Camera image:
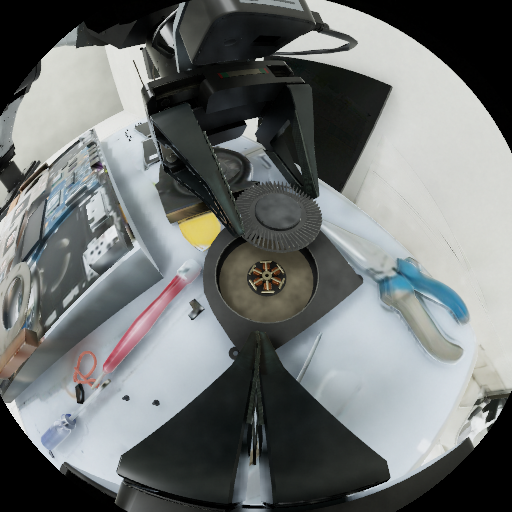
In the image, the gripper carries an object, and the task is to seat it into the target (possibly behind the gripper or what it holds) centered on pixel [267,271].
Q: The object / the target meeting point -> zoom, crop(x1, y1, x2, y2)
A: crop(150, 130, 390, 370)
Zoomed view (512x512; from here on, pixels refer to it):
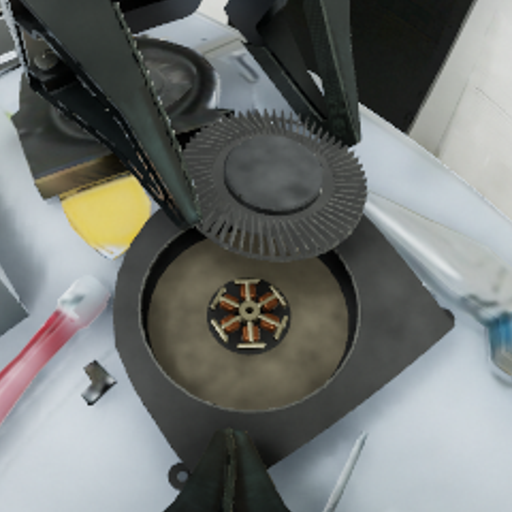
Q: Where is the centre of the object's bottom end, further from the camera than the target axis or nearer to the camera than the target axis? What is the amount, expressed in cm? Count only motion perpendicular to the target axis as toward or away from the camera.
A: further, 4.0 cm
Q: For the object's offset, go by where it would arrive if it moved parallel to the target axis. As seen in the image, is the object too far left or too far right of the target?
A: Too far right
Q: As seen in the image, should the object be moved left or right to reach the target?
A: Left
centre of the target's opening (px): [250, 300]
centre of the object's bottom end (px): [272, 179]
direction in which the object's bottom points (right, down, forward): [-0.01, 0.49, 0.87]
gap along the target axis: 0.6 cm
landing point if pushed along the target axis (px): [271, 191]
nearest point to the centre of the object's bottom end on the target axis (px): [251, 291]
